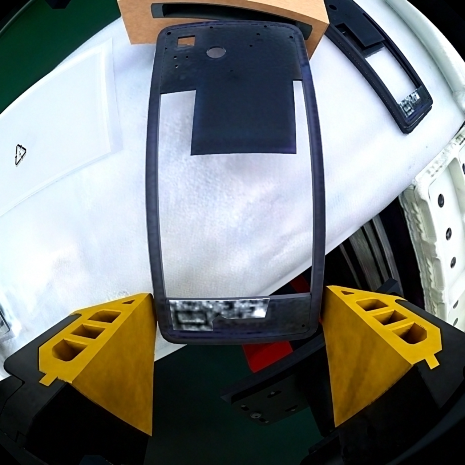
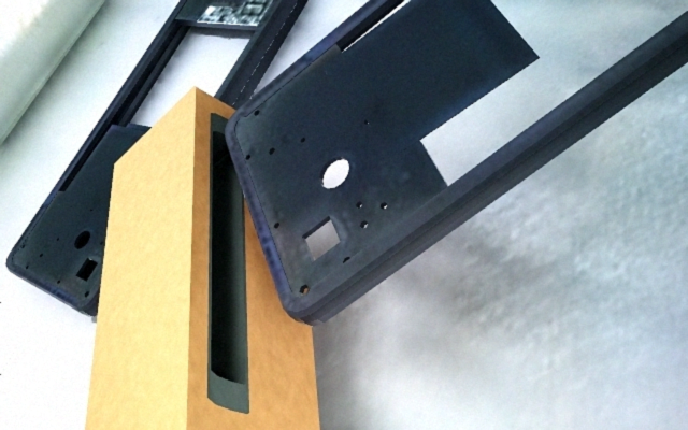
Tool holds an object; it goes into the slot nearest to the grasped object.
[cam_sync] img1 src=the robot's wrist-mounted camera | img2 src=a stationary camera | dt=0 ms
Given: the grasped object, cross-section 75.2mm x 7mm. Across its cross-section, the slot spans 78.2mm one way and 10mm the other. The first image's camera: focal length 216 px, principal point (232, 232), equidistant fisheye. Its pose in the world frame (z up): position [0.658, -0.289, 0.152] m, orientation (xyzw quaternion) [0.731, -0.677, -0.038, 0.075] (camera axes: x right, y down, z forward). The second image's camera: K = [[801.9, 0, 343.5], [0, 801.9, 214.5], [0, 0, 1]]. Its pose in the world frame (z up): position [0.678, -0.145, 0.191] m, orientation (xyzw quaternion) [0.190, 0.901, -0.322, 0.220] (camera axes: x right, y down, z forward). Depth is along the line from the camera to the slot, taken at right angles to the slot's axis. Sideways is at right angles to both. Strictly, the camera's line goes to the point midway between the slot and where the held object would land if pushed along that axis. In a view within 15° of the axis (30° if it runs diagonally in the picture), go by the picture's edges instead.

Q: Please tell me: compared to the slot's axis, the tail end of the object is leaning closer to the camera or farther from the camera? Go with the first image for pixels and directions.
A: farther
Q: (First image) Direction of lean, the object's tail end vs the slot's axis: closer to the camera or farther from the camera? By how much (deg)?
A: 7 degrees farther
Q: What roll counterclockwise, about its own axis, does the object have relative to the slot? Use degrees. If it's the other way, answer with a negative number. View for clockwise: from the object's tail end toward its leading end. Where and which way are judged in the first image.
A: 4
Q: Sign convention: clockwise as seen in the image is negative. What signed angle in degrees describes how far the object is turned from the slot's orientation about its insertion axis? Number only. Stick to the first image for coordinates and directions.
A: 4
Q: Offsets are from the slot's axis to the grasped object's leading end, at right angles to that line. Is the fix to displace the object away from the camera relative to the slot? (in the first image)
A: No
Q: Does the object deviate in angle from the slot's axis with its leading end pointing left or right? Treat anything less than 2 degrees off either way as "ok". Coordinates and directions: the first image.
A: left
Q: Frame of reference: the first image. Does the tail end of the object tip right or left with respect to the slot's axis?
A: right
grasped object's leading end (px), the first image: (229, 23)
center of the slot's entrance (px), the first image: (229, 13)
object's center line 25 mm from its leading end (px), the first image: (231, 54)
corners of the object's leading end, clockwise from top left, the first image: (163, 25), (295, 23), (292, 31), (166, 33)
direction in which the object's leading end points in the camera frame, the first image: [-0.03, -0.99, -0.11]
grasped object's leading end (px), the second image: (255, 219)
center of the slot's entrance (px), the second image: (227, 243)
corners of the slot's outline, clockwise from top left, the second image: (212, 128), (240, 143), (245, 385), (210, 374)
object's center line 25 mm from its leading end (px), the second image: (331, 160)
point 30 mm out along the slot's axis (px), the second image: (304, 183)
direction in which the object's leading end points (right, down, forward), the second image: [-0.78, 0.58, 0.24]
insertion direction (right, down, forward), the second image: [-0.69, 0.50, 0.52]
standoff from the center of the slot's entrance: 9.8 mm
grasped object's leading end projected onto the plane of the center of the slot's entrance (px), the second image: (231, 238)
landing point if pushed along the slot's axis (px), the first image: (233, 16)
